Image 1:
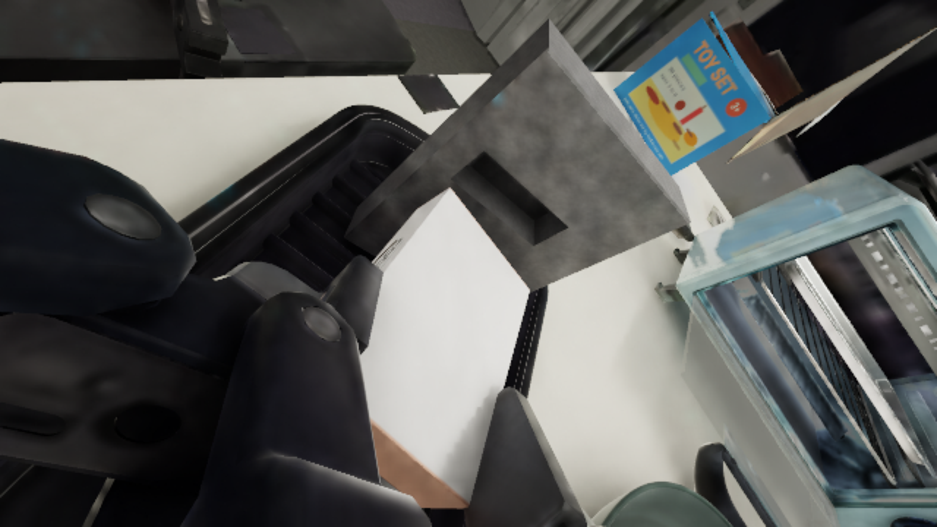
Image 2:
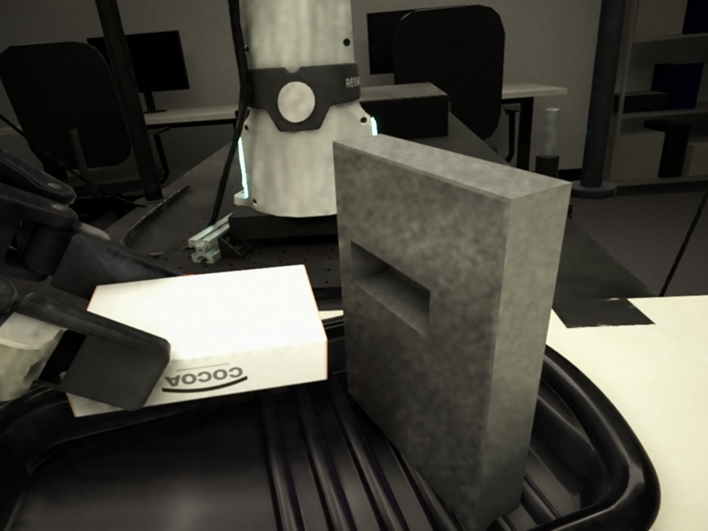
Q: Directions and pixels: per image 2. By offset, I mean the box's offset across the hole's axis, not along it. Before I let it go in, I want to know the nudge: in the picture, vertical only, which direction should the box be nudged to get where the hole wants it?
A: Up
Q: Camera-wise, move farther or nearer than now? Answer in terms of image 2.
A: Nearer
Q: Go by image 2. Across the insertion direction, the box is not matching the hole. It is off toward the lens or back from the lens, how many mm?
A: Back from the lens, 11.2 mm.
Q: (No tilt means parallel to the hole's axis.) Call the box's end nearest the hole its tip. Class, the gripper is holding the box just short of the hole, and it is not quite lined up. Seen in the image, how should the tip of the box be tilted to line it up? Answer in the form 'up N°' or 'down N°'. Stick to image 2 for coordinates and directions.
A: up 12°
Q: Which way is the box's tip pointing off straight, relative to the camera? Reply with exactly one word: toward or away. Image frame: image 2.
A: toward
